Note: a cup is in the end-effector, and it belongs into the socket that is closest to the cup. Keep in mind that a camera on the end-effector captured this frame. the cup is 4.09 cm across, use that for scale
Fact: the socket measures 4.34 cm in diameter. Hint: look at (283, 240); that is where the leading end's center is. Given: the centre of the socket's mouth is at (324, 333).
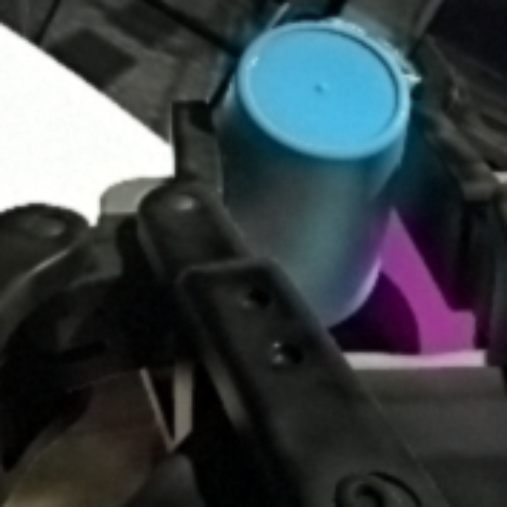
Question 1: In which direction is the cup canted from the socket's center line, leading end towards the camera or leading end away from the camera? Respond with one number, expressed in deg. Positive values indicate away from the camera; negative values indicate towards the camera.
+3

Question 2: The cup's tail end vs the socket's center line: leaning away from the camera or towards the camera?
towards

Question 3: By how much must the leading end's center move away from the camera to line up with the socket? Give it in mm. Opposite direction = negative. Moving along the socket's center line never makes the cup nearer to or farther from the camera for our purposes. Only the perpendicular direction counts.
-4.2

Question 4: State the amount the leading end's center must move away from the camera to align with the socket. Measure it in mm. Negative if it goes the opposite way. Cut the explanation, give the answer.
-4.2

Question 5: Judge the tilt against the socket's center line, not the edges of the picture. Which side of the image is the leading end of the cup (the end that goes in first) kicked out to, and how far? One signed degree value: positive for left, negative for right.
9°

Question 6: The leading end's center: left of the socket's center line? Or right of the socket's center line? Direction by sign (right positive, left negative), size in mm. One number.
-8.2

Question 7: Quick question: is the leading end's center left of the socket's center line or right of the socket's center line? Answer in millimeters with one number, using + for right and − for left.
-8.2

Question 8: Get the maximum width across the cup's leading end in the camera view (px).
196

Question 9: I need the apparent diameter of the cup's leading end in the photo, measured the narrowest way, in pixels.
171

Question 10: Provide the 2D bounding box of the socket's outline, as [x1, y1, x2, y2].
[232, 250, 419, 429]

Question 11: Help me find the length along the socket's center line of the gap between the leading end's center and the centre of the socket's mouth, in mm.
33.6

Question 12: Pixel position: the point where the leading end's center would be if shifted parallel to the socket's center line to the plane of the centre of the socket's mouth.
(288, 316)

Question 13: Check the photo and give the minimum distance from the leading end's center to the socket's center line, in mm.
9.2
